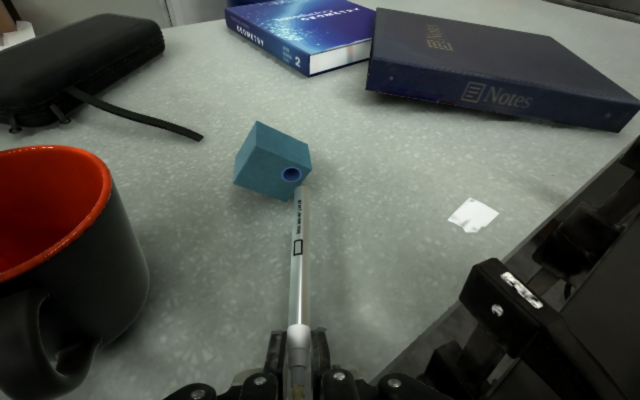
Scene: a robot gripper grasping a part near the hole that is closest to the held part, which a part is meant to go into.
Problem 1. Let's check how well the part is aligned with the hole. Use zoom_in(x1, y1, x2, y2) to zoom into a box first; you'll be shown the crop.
zoom_in(230, 150, 350, 270)
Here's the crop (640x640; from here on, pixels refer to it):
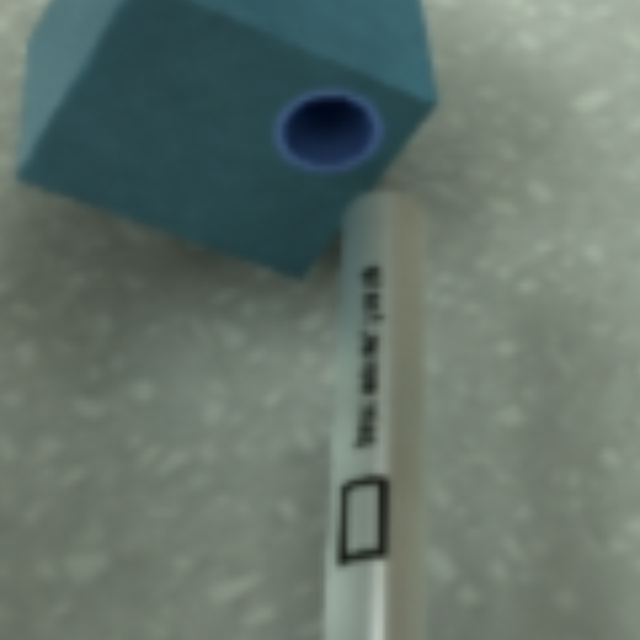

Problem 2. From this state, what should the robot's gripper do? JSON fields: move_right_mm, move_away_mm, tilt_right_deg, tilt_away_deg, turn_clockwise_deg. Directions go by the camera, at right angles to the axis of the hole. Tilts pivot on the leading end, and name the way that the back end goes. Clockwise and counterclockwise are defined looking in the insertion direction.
{"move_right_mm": -6.2, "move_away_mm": 2.1, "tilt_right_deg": 6, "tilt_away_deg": 1, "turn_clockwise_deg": 0}

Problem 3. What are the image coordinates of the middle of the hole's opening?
(328, 131)

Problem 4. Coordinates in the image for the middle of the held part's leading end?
(384, 215)

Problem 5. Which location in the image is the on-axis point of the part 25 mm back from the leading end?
(381, 356)

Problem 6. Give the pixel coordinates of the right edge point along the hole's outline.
(373, 126)

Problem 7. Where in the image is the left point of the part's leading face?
(343, 217)

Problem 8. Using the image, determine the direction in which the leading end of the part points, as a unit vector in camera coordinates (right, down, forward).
[-0.03, -0.70, 0.71]

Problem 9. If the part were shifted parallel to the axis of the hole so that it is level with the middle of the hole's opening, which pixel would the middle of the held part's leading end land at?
(371, 115)

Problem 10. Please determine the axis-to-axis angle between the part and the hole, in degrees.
6.0
